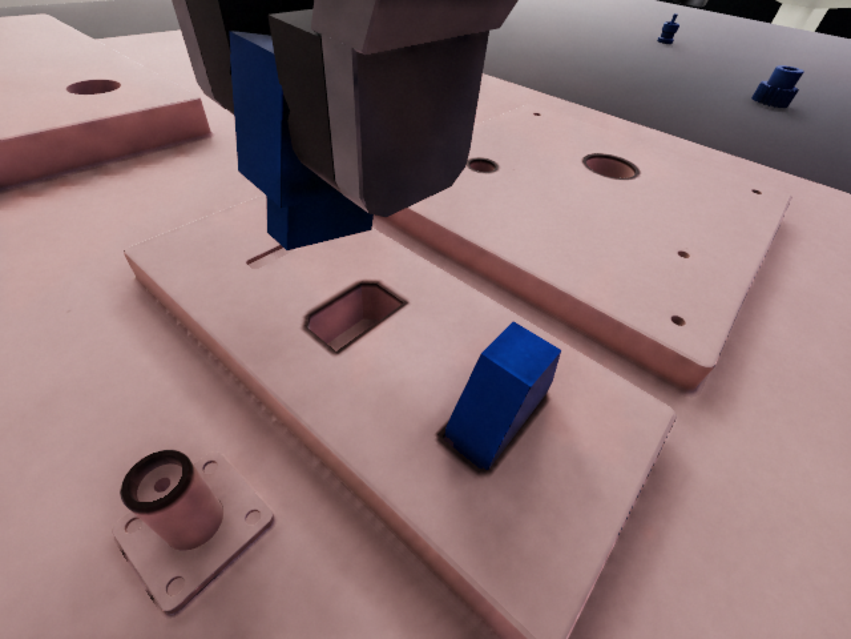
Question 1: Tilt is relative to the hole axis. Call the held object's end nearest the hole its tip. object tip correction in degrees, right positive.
9

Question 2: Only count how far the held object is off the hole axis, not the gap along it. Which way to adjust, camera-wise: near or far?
Far.

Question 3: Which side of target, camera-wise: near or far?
Near.

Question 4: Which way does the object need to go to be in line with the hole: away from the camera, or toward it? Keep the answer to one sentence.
It needs to go away from the camera.

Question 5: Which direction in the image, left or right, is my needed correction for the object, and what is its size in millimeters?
Right, 5.2 mm

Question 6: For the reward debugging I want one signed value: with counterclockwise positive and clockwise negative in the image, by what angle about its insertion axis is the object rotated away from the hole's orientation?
-5°

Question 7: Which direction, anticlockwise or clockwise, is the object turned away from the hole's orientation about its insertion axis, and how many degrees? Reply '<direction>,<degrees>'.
clockwise,5

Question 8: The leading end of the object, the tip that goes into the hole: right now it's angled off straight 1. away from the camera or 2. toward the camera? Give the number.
2

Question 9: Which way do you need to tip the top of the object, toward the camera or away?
toward

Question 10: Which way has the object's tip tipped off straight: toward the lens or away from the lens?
Toward the lens, by 5°.
